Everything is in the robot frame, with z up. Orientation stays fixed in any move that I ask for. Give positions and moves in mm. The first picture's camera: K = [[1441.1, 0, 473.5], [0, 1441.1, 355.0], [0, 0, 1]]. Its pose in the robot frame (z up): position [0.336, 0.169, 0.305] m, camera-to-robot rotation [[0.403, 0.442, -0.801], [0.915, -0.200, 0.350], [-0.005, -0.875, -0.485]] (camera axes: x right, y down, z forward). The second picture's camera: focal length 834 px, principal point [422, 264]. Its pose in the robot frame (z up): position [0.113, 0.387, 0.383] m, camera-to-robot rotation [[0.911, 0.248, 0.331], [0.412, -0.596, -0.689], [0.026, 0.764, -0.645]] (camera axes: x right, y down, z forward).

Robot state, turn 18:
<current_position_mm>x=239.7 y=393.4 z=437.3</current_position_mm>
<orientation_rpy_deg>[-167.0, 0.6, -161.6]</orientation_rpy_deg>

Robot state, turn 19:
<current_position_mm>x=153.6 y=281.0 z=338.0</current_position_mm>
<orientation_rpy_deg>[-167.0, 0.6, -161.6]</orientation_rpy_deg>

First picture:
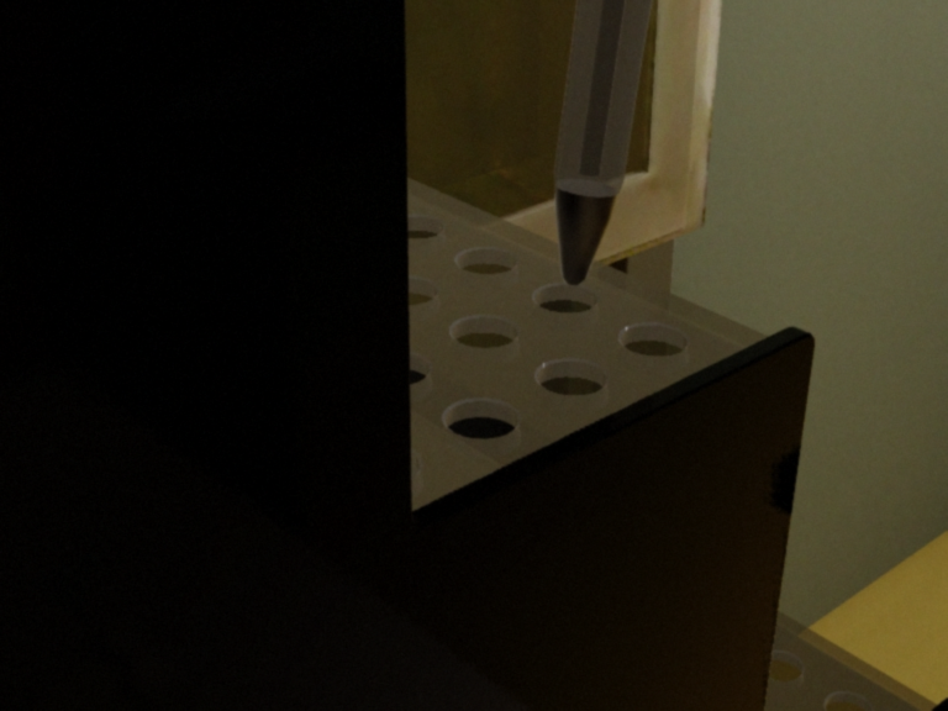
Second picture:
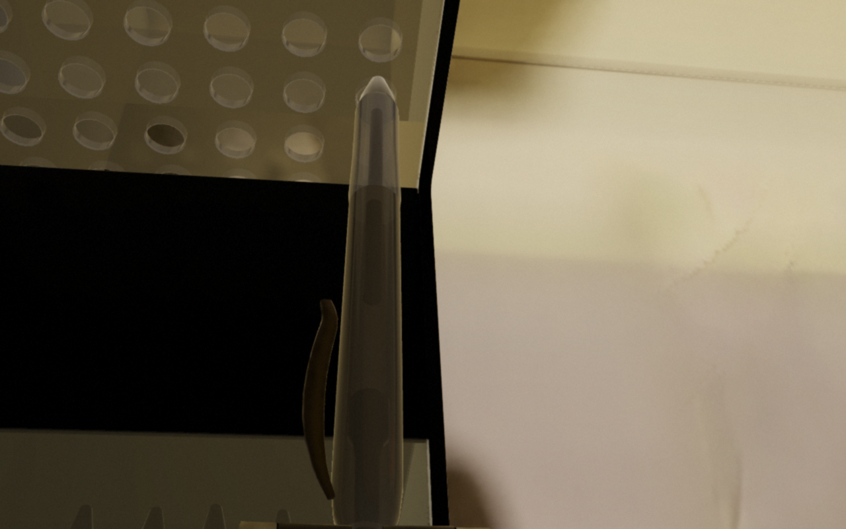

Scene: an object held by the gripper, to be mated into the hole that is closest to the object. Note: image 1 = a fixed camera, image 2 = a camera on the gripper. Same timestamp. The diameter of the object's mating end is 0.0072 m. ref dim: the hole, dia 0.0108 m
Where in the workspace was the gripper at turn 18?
x=239.7 y=393.4 z=437.3
